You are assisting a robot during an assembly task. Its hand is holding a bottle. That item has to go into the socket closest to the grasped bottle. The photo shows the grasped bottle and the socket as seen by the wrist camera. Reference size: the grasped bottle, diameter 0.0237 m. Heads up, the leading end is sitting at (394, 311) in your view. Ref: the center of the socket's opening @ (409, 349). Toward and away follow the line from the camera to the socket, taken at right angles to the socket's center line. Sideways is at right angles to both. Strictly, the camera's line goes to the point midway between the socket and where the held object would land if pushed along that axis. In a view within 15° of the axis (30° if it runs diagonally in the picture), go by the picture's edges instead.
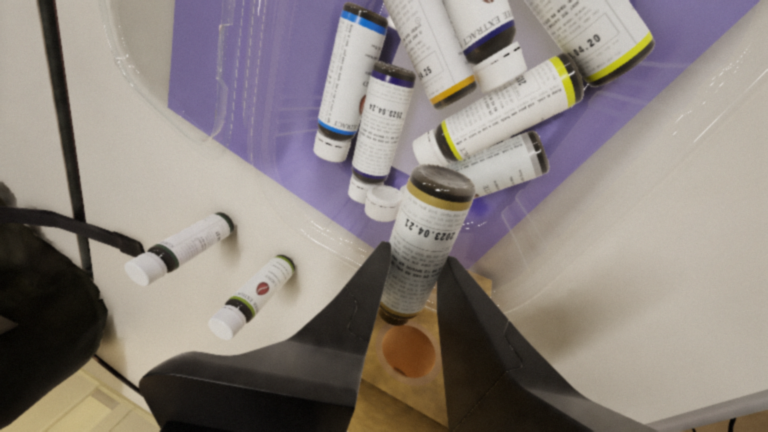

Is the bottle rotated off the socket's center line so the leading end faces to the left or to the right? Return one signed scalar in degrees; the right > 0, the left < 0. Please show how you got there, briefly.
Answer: Leading end at (394, 311)
50 mm back along its center line: (427, 223)
If it were straight, that would be at (426, 224)
The difference has a component of 0.8 px to the right
At about 2.69 px/mm, that's 0.8 / 2.69 = 0.3 mm
Its rear end leans asin(0.3 / 50) = 0° that way
=> 0
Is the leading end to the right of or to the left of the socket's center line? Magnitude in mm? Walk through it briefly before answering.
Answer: Leading end at (394, 311), socket at (409, 349)
Gap along the axis ≈ 16.7 mm
Pushed straight in, it lands at (386, 332)
Its miss has a component of 27.3 px to the left
Scale that way ≈ 2.09 px/mm
Offset = 27.3 / 2.09 = 13.1 mm
=> Left, 13.1 mm
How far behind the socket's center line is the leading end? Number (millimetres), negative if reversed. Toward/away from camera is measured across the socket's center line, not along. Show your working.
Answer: Leading end at (394, 311), socket at (409, 349)
Gap along the axis ≈ 16.7 mm
Pushed straight in, it lands at (386, 332)
Its miss has a component of 4.1 px away from the viewer
Scale that way ≈ 1.75 px/mm
Offset = 4.1 / 1.75 = 2.3 mm
=> 2.3
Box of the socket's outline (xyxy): [382, 324, 435, 377]
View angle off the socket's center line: 36°
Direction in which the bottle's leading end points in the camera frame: [-0.23, 0.84, 0.50]
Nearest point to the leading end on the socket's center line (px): (418, 327)
